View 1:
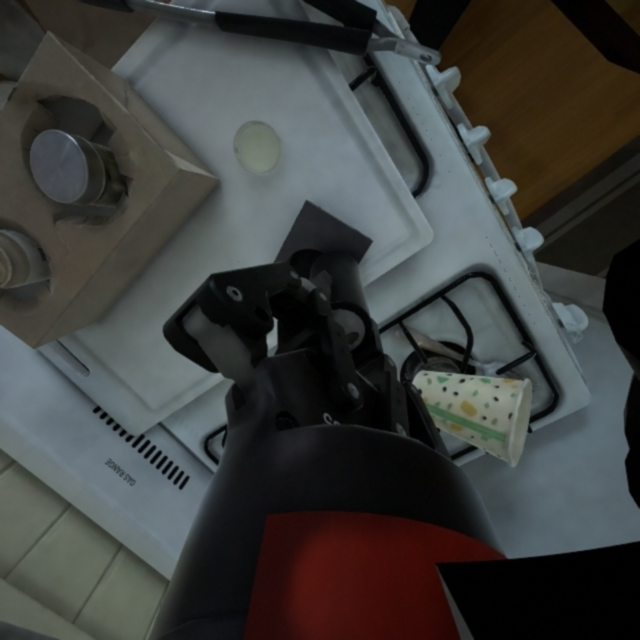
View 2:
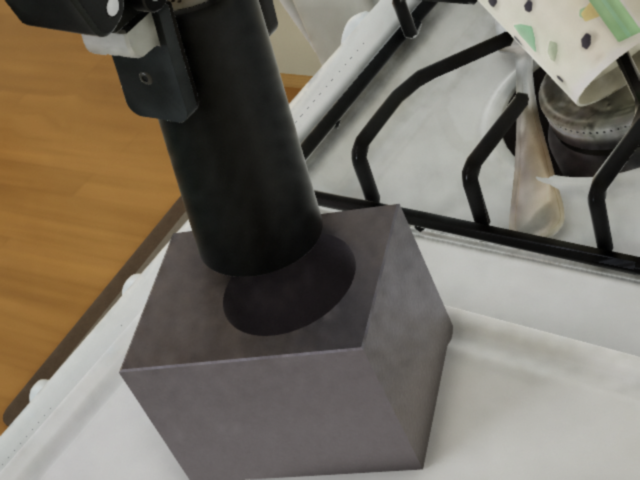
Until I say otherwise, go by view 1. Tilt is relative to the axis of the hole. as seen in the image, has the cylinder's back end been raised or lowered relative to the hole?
it's been lowered.
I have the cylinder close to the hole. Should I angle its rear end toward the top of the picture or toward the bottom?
Top
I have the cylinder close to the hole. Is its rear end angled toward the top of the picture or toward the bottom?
Bottom
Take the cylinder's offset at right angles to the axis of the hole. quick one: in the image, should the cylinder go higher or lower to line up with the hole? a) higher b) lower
b
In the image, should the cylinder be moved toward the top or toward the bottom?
Bottom
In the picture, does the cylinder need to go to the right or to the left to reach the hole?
It needs to go to the left.
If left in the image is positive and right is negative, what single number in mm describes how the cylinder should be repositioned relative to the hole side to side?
+22.1 mm
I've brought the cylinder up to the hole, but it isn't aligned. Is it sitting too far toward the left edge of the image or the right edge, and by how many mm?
The right edge, 22.1 mm
